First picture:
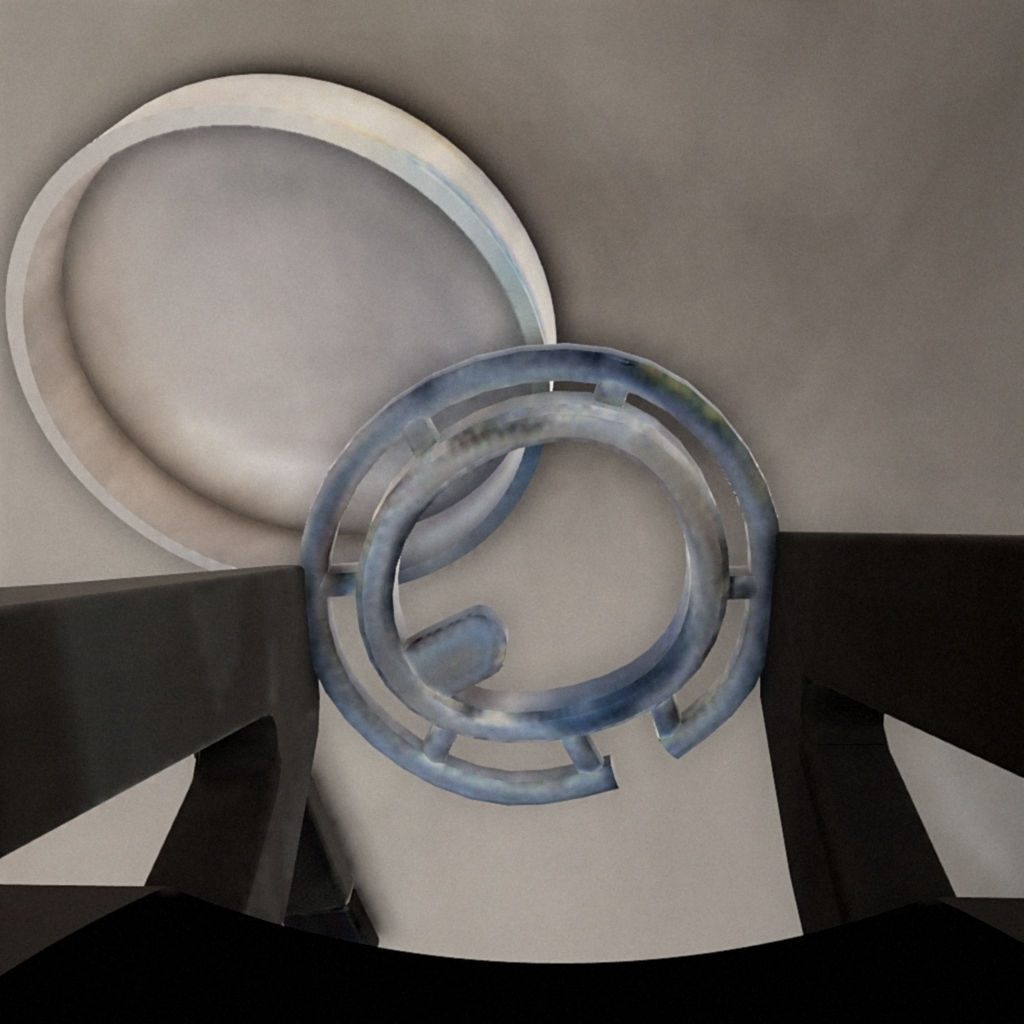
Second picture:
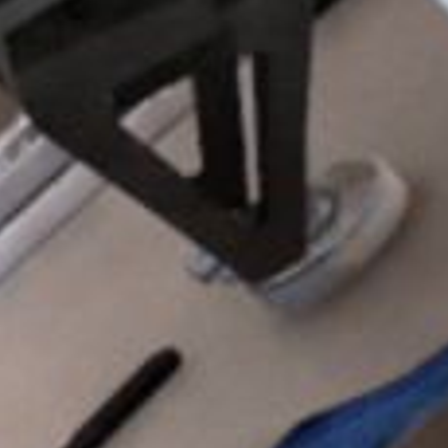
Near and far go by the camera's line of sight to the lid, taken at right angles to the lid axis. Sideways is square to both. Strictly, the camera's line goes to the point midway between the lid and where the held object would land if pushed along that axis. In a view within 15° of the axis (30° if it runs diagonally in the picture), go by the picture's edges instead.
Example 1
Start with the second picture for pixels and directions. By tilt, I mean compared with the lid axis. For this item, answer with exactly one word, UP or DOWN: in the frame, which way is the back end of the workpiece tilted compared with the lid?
UP

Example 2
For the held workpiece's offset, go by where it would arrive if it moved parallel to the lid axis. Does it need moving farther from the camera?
Yes.

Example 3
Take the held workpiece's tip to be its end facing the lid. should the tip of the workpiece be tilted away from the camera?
no

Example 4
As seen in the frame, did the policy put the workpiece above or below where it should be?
Below

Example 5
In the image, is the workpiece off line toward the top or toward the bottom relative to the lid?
Toward the bottom
